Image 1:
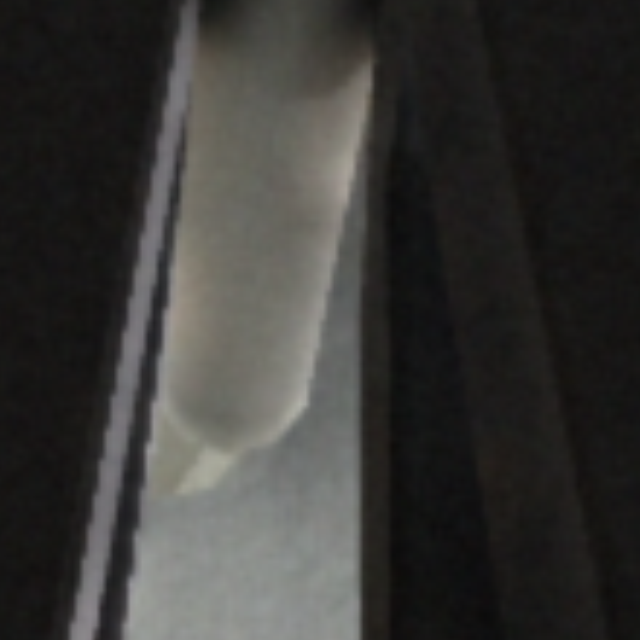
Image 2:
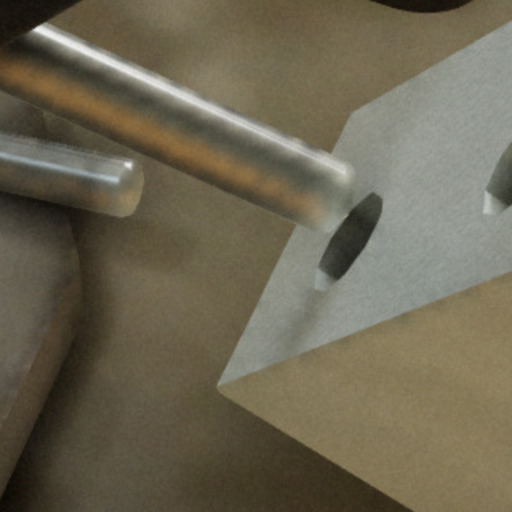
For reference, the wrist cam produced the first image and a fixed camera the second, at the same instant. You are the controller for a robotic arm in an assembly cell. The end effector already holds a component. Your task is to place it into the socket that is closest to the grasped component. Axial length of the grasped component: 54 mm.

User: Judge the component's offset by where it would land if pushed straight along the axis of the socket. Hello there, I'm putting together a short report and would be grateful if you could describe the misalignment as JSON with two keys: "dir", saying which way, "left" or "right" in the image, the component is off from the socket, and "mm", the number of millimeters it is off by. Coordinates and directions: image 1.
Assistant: {"dir": "right", "mm": 3}
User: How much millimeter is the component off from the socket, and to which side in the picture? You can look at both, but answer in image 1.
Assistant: 3 mm to the right
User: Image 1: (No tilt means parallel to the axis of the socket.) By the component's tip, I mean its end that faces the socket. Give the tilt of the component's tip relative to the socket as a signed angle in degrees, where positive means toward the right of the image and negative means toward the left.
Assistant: +10°
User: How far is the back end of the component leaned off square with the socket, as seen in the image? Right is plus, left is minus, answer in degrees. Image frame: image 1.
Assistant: -10°
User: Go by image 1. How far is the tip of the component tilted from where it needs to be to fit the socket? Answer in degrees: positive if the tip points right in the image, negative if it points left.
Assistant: +10°
